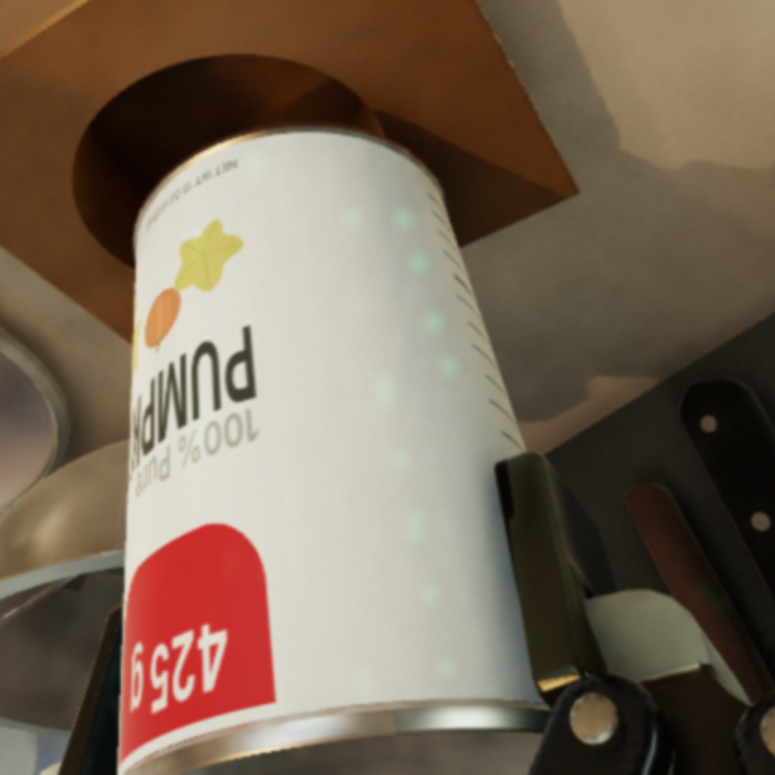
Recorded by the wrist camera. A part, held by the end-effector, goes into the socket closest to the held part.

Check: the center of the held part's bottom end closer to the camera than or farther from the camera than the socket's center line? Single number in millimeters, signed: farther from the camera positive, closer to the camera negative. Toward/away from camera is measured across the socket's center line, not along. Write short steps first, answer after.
Leading end at (290, 240), socket at (232, 186)
Gap along the axis ≈ 9.5 mm
Pushed straight in, it lands at (286, 212)
Its miss has a component of 32.8 px farther from the camera
Scale that way ≈ 2.9 px/mm
Offset = 32.8 / 2.9 = 11.3 mm
Answer: 11.3
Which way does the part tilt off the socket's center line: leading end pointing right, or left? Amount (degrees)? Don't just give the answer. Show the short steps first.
Leading end at (290, 240)
50 mm back along its center line: (317, 425)
If it were straight, that would be at (319, 423)
The difference has a component of 2.9 px left
At about 5.02 px/mm, that's 2.9 / 5.02 = 0.6 mm
Its rear end leans asin(0.6 / 50) = 1° that way, so its leading end points right
Answer: 1° right
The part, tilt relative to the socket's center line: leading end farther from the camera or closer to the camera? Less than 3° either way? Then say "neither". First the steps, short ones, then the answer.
If it were straight, the part would be seen about 47° from end-on
It's seen about 48° from end-on
Its rear end leans 48 - 47 = 1° farther from the camera, so its leading end points closer to the camera
Answer: neither
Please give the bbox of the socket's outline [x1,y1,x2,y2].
[71, 55, 389, 288]
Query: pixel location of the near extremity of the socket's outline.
(211, 55)
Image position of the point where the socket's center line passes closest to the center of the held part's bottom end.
(234, 214)
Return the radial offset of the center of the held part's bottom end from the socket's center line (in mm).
16.8
